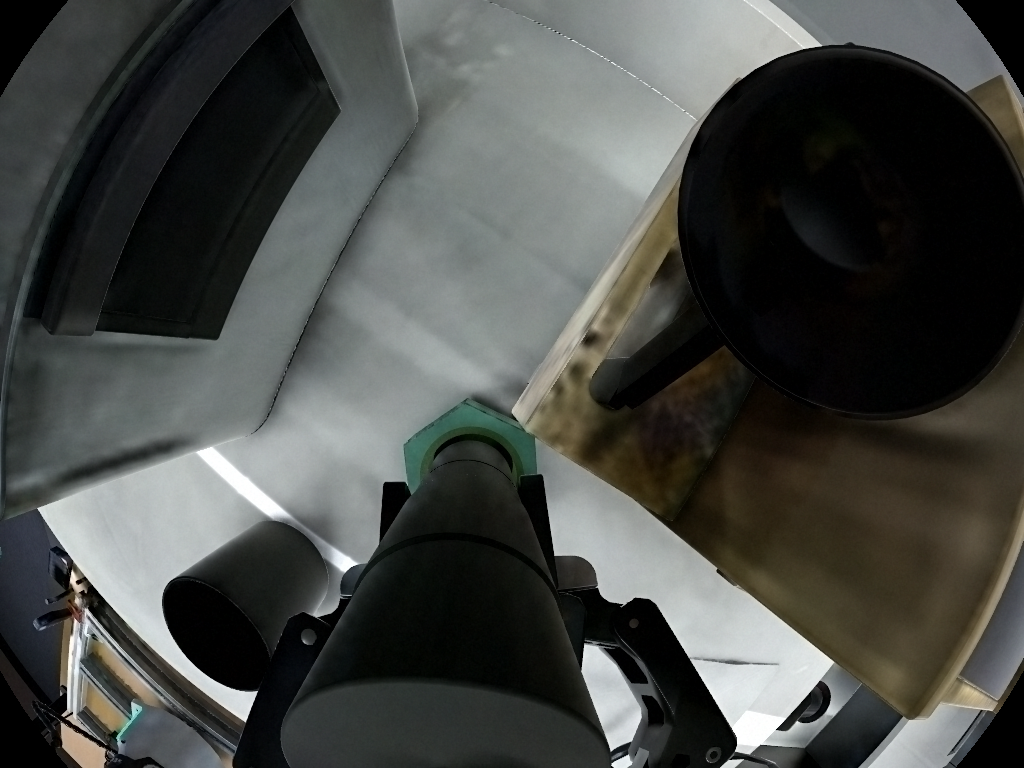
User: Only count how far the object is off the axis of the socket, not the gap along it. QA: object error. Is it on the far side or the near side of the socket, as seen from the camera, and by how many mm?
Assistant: Far side, 1.0 mm
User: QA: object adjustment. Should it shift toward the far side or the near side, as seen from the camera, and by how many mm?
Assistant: Near side, 1.0 mm
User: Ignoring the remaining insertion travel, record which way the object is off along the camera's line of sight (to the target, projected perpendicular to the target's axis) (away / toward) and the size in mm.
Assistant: Away, 1.0 mm
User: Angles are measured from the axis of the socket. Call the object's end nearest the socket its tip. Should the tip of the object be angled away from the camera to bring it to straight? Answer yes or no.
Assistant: no
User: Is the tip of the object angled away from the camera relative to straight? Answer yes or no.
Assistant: yes
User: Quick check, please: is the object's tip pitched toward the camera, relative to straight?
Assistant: No
